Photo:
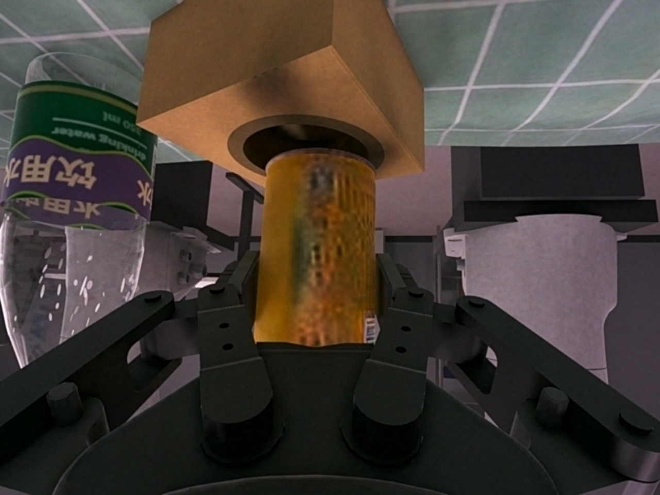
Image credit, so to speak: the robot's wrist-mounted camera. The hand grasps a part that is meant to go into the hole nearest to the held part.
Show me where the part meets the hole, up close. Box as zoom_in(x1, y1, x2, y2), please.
zoom_in(140, 60, 510, 430)
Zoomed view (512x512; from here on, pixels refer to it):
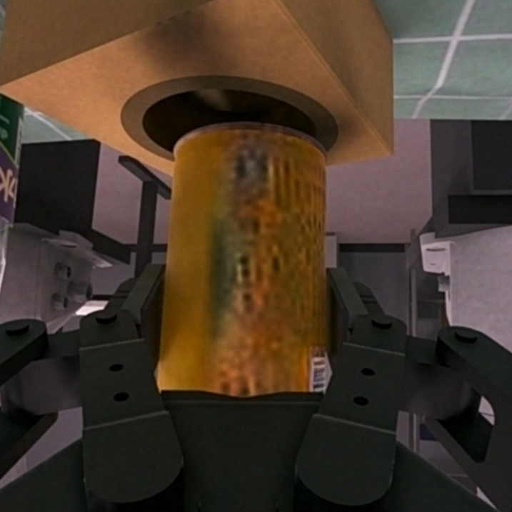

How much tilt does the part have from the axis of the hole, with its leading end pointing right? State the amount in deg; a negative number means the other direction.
0

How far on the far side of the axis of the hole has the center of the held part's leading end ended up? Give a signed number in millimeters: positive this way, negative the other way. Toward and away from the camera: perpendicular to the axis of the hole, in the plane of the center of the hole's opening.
+9.0

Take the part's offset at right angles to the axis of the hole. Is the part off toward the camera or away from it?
away

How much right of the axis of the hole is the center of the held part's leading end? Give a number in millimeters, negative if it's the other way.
+6.8

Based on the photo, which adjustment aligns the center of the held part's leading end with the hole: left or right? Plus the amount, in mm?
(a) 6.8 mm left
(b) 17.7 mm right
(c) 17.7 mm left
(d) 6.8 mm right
a

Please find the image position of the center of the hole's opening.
x=230, y=134

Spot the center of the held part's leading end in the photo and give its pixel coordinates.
x=250, y=156

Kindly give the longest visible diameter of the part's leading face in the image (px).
154 px

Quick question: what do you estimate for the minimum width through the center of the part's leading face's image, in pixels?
60 px

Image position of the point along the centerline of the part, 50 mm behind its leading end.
x=244, y=307

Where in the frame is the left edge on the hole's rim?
x=143, y=129

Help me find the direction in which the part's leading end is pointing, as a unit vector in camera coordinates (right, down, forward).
[0.03, -0.98, 0.18]

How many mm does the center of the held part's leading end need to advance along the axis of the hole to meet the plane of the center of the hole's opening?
2.9 mm

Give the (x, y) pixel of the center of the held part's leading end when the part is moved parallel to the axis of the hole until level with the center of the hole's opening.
x=251, y=147

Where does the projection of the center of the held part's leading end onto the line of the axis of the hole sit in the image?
x=230, y=143
